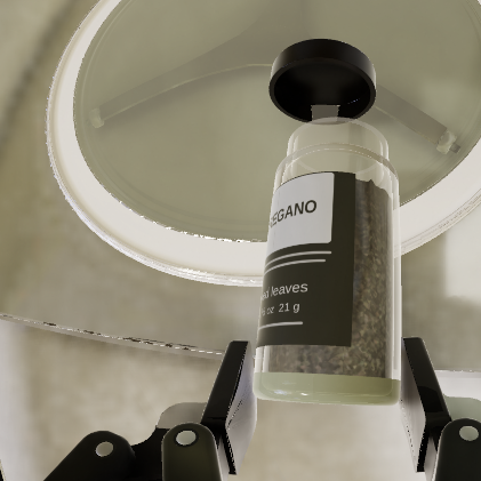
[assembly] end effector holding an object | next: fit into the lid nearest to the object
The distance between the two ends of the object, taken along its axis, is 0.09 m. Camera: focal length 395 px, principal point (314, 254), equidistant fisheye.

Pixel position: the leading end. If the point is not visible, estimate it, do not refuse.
(338, 149)
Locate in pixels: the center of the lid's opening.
(322, 94)
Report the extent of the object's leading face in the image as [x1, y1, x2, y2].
[288, 117, 387, 176]
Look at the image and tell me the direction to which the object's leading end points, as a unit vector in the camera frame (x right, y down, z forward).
[0.06, -0.93, 0.36]
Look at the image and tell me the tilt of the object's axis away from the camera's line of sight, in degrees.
53
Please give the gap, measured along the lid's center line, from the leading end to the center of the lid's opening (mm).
28
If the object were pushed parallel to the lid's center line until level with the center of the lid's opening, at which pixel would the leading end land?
(340, 92)
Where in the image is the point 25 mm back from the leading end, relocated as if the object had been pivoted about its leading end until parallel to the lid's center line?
(335, 210)
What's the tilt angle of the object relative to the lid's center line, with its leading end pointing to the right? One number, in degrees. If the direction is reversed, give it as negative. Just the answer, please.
0
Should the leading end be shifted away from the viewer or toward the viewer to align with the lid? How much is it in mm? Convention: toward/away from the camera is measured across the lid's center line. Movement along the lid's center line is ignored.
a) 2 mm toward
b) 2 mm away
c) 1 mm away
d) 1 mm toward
b
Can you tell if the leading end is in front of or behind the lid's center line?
In front
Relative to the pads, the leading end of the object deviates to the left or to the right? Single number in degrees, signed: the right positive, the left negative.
4
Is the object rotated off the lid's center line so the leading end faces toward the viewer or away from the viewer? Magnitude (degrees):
5° away
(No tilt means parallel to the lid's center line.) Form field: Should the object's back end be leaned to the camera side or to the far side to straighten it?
The back end should be leaned 5° to the far side.
